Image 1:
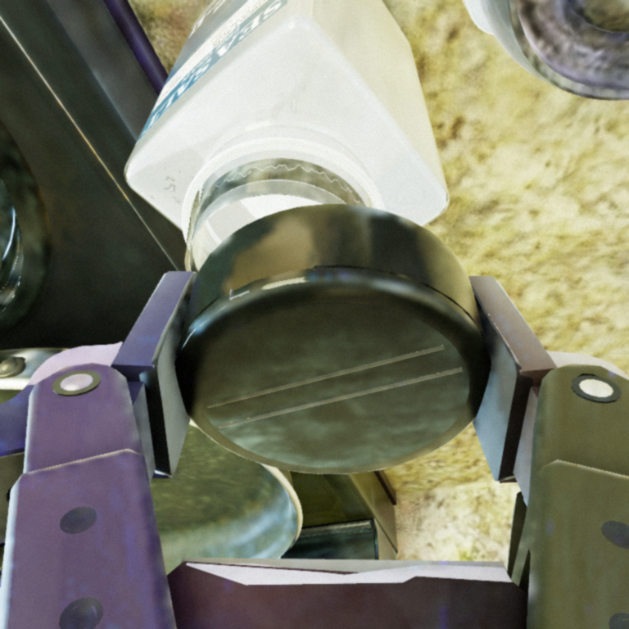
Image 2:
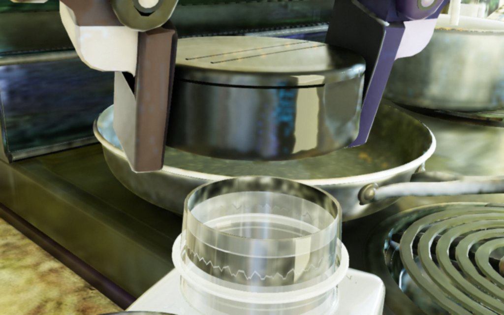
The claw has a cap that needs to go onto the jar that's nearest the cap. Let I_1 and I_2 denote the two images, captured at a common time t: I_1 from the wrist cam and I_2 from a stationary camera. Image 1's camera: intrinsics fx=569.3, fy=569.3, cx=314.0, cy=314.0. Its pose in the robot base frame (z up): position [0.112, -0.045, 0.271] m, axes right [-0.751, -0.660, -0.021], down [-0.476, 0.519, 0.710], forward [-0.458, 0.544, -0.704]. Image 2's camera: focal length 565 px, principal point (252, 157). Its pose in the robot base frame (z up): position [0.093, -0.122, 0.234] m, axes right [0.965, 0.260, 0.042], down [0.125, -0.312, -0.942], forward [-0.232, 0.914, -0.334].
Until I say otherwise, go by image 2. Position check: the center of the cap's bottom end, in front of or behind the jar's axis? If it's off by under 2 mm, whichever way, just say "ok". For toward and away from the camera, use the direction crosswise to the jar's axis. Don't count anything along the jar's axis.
In front

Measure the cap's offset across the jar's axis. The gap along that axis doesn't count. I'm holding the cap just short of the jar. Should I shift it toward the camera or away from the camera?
I should shift it away from the camera.
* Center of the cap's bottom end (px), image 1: (331, 318)
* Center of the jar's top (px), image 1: (281, 271)
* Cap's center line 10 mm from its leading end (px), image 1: (331, 357)
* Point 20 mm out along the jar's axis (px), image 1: (275, 329)
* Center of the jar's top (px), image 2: (262, 204)
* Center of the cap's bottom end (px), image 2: (251, 125)
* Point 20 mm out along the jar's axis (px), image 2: (266, 142)
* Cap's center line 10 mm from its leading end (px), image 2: (253, 87)
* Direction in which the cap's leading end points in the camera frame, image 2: [-0.04, 0.94, 0.34]
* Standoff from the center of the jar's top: 30.4 mm
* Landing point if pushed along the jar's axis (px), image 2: (247, 230)
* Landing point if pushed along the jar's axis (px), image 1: (331, 225)

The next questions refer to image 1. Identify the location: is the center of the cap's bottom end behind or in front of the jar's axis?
In front

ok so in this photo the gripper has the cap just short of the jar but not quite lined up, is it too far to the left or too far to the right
too far to the right

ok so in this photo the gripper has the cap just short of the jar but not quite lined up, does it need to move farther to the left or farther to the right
farther to the left
